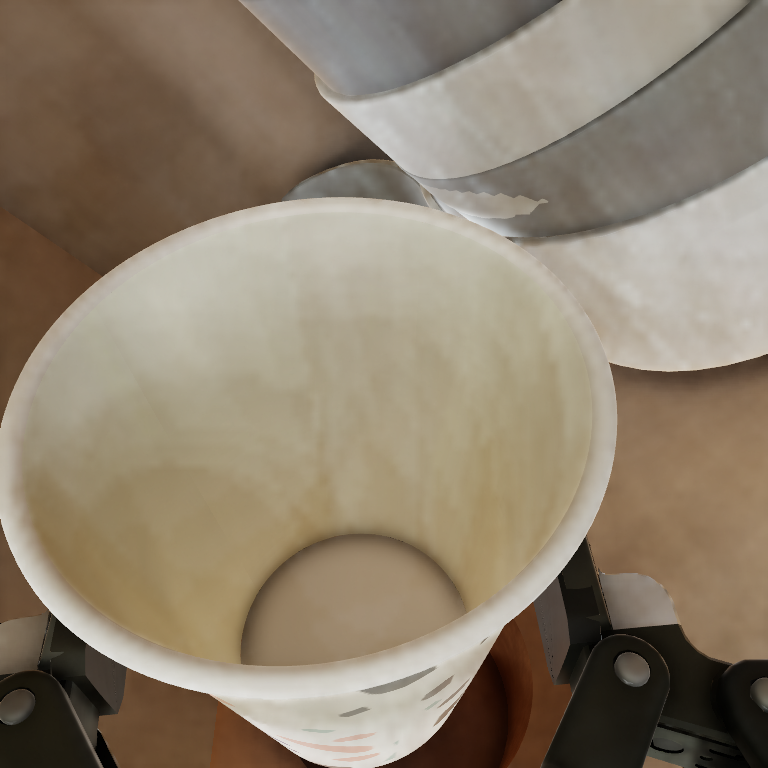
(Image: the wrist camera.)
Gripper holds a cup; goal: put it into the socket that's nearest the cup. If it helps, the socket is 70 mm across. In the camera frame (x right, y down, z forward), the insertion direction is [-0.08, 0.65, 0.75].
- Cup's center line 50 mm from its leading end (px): (343, 562)
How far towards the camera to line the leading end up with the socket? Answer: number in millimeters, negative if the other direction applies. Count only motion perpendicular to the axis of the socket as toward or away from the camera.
0
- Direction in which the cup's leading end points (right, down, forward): [0.03, 0.64, 0.76]
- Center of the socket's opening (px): (405, 668)
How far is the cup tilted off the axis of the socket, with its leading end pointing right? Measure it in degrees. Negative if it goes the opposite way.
6
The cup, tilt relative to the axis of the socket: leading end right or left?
Right
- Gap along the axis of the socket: 6 mm
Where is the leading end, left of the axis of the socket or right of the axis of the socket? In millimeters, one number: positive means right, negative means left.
-14
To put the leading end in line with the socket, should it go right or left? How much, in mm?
Right, 14 mm
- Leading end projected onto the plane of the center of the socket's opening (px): (355, 653)
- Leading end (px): (356, 645)
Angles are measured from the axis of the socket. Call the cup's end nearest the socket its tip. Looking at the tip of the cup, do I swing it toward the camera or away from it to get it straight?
Toward
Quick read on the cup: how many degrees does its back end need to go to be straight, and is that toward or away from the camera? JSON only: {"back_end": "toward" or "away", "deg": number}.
{"back_end": "away", "deg": 2}
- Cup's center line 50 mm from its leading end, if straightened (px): (369, 558)
